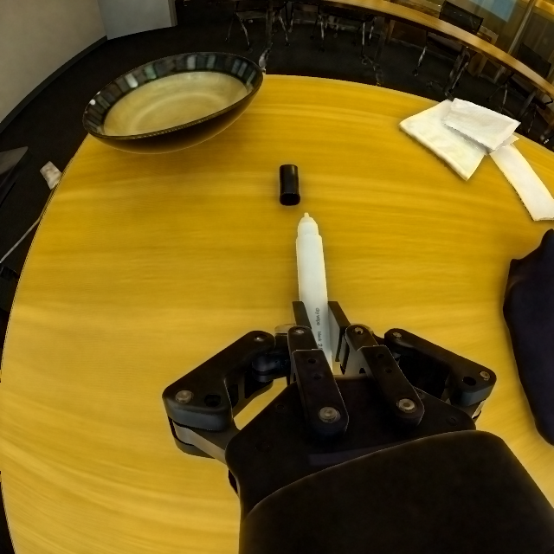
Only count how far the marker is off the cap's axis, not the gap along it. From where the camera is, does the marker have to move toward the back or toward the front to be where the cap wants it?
back

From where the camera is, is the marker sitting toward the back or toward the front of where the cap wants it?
front

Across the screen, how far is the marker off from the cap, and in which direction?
12 mm to the right

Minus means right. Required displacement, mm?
12 mm

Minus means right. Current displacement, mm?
-12 mm
